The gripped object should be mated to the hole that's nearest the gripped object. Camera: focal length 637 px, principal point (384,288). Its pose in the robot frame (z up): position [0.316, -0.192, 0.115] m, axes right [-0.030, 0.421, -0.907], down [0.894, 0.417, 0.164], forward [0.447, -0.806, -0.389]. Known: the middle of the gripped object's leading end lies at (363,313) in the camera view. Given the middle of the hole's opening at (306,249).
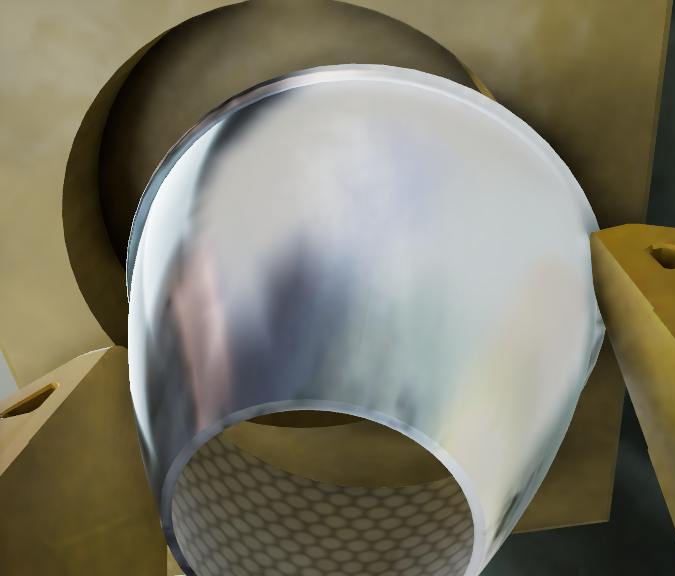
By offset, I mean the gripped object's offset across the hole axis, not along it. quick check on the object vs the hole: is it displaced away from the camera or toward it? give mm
away from the camera, 7 mm

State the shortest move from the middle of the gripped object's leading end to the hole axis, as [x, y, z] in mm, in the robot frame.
[-7.0, -2.9, 8.6]

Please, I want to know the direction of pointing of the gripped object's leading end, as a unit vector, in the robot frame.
[0.02, -0.88, -0.48]

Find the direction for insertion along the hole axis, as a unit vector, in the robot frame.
[-0.03, -0.94, -0.34]

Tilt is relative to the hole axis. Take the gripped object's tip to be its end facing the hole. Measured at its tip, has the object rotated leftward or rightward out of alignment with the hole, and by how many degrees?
Rightward, 8°

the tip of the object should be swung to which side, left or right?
left

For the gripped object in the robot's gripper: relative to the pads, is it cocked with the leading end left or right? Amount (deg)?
0°

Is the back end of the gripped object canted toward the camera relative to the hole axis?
Yes

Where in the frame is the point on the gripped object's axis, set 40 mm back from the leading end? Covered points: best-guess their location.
(329,494)

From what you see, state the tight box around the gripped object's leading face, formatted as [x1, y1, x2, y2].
[129, 63, 606, 495]

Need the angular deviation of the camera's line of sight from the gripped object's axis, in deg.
28°

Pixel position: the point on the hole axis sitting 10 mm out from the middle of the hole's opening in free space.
(305,277)

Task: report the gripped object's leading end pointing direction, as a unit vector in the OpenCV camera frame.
[0.06, -0.43, 0.90]

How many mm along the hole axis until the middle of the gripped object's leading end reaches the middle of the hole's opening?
9 mm

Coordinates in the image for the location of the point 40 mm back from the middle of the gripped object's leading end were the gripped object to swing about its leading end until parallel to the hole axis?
(386,509)

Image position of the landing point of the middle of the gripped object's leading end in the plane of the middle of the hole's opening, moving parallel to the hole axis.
(360,286)
